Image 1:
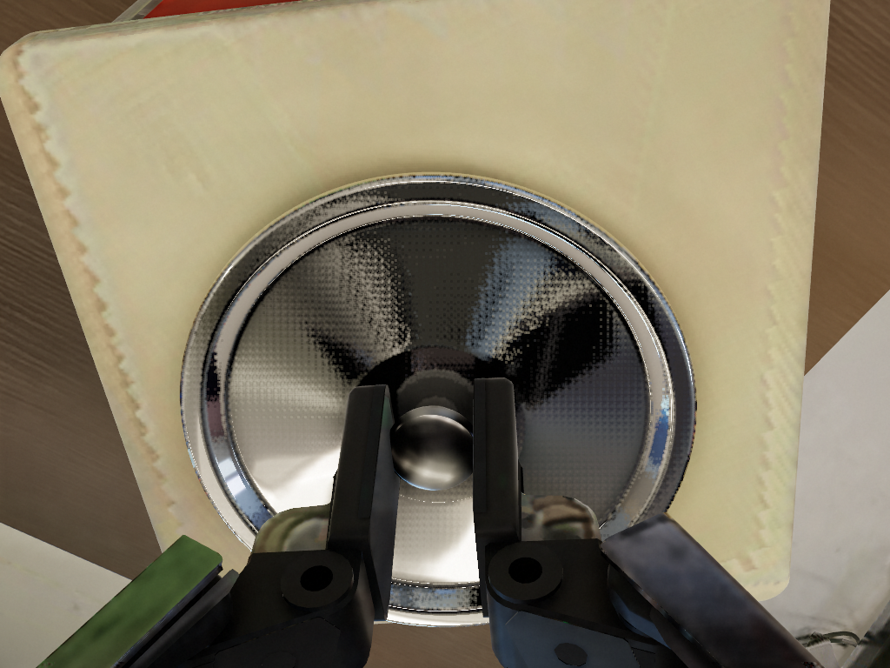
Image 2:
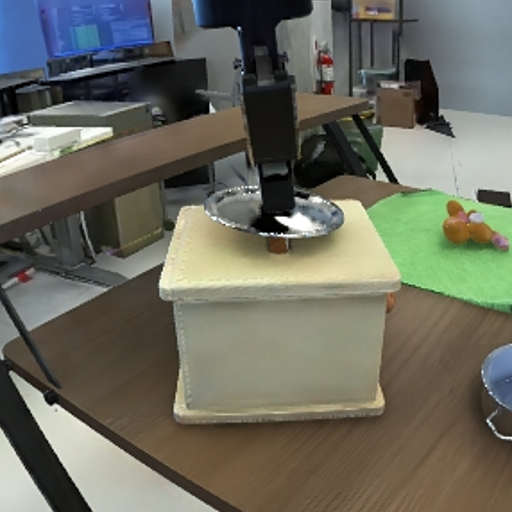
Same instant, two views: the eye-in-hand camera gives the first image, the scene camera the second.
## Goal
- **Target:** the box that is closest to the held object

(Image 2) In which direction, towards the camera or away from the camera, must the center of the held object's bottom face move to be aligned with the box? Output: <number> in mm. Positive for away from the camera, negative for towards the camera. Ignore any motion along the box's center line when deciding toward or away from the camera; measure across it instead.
-0.9

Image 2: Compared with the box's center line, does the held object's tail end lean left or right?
Right
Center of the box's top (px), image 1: [444, 366]
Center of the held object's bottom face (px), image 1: [436, 416]
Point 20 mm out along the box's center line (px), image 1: [440, 423]
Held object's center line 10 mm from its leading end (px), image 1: [433, 443]
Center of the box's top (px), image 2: [275, 235]
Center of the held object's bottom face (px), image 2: [274, 212]
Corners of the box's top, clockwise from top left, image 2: [180, 205], [359, 199], [404, 278], [156, 288]
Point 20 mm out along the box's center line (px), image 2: [274, 209]
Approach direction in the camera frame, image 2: [0.05, 0.89, 0.45]
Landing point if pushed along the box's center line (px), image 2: [274, 235]
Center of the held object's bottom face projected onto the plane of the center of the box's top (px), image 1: [440, 367]
